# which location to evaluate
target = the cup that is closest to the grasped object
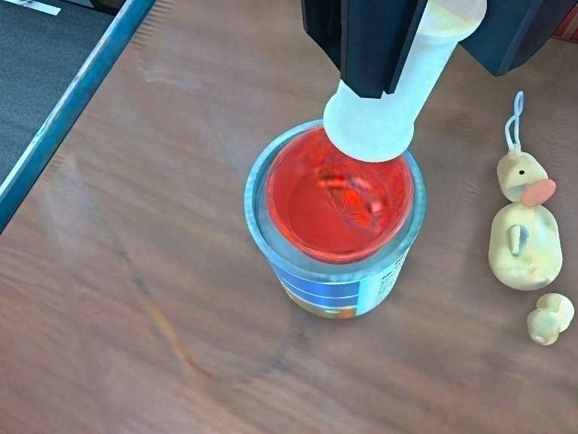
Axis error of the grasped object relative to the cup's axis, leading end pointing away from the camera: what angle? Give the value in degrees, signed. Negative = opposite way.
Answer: -5.2
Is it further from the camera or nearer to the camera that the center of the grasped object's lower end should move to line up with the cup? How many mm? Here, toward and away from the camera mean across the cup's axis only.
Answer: nearer, 19 mm
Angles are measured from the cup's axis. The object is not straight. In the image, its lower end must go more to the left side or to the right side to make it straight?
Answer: right
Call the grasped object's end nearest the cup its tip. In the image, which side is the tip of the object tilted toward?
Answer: Left
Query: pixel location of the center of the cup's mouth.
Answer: (337, 185)
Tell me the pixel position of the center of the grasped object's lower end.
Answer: (367, 124)
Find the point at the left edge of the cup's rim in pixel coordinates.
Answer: (271, 184)
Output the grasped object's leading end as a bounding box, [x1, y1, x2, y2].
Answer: [322, 90, 411, 163]
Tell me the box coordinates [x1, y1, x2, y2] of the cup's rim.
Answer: [271, 128, 405, 249]
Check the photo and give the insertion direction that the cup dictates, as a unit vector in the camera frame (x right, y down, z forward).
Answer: [0.12, 0.37, 0.92]
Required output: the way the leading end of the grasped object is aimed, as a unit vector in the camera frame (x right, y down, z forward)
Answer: [-0.10, 0.44, 0.89]
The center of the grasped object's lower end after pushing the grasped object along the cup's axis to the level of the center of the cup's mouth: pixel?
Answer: (366, 133)
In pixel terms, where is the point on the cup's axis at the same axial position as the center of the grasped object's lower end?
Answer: (337, 178)
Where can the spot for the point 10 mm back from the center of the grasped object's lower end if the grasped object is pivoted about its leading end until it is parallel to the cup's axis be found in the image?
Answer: (368, 106)
